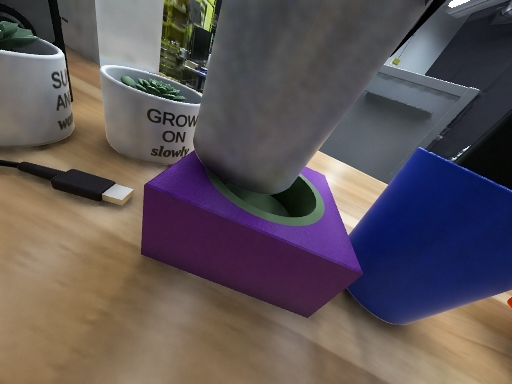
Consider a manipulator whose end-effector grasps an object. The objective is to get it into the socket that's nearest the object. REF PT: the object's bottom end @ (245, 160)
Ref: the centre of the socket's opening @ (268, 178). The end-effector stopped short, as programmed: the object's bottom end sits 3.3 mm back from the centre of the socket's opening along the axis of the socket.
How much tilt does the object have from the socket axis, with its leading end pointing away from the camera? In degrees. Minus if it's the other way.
3
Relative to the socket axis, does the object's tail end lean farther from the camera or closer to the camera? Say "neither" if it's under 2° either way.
closer
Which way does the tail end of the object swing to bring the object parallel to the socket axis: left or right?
left
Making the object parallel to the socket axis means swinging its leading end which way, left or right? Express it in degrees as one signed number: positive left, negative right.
-4
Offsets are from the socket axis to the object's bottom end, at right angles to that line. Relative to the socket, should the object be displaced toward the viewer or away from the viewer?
Toward the viewer
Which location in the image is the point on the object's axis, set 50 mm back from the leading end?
(285, 75)
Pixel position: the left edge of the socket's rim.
(218, 156)
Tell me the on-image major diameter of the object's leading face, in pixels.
103 px
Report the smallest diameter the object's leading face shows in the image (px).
49 px
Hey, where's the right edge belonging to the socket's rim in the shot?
(316, 199)
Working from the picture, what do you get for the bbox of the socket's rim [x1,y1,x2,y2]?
[215, 151, 316, 217]
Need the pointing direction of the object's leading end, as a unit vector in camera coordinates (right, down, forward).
[-0.41, 0.71, 0.57]
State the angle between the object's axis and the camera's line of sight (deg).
62°
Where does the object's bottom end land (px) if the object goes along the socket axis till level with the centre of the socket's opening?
(243, 164)
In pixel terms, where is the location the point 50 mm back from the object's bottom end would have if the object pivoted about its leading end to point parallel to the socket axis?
(279, 71)
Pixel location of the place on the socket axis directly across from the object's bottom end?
(270, 174)
